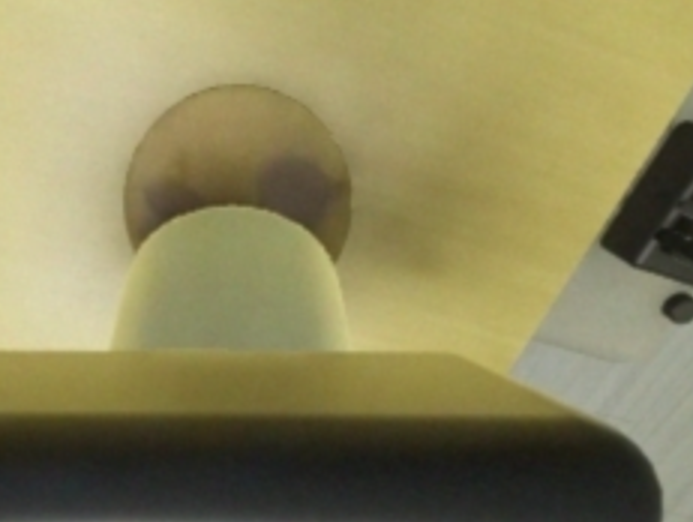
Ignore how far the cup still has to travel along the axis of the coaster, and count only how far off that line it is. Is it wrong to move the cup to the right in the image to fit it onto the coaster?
No

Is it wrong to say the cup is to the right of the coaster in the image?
Yes

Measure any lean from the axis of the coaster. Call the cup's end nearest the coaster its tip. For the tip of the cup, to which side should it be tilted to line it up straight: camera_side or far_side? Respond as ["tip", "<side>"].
["tip", "far_side"]

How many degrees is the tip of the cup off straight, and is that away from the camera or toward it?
14°, toward the camera

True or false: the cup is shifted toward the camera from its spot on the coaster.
False

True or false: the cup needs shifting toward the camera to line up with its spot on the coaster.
True

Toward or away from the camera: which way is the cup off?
Away from the camera
